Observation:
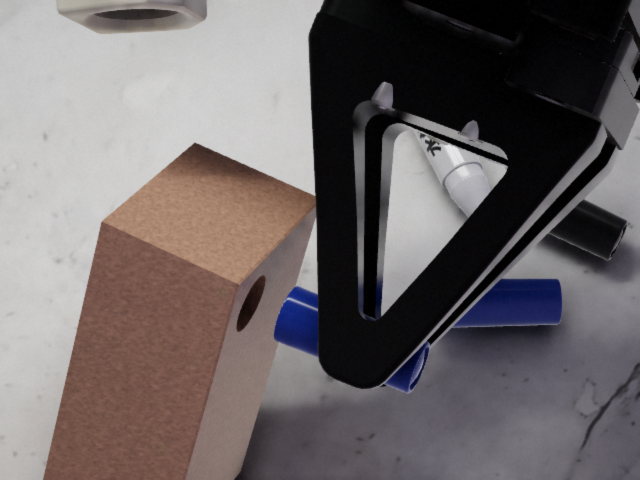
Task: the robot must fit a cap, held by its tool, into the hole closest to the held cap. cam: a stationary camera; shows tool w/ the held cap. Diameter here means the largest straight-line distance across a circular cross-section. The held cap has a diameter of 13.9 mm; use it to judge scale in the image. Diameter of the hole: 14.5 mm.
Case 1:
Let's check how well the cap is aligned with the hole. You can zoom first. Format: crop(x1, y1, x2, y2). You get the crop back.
crop(230, 220, 490, 480)
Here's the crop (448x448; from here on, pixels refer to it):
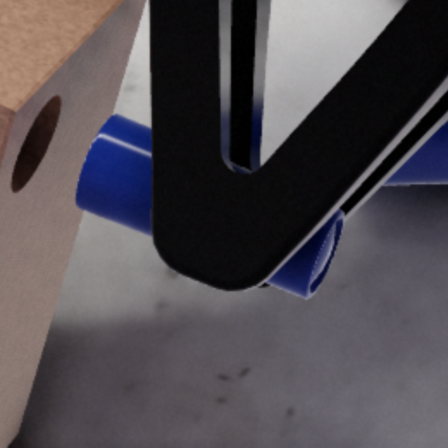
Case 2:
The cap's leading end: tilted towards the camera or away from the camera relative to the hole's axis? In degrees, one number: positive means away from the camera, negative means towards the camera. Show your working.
Leading end at [97, 160]
30 mm back along its center line: [298, 244]
If it were straight, that would be at [296, 252]
The difference has a component of 1.0 px towards the camera
At about 1.1 px/mm, that's 1.0 / 1.1 = 0.9 mm
Its tail end leans asin(0.9 / 30) = 2° that way, so its leading end points away from the camera
=> 2
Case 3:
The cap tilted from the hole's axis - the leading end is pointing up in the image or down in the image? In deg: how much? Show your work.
Leading end at [97, 160]
30 mm back along its center line: [298, 244]
If it were straight, that would be at [296, 252]
The difference has a component of 8.4 px up in the image
At about 7.47 px/mm, that's 8.4 / 7.47 = 1.1 mm
Its tail end leans asin(1.1 / 30) = 2° that way, so its leading end points down in the image
=> 2 deg down
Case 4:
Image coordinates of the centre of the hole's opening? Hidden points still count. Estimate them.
[36, 144]
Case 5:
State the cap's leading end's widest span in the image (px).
102
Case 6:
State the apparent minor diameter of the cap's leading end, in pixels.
24
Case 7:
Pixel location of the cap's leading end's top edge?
[117, 113]
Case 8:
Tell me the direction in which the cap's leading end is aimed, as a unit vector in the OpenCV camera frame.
[-0.90, -0.36, 0.24]
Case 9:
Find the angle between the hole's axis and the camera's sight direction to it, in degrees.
77
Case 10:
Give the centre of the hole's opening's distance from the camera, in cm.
45.2 cm
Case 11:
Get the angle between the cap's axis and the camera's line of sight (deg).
76
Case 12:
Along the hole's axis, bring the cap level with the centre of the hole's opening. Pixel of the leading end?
[42, 135]
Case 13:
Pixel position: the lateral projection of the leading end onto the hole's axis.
[91, 169]
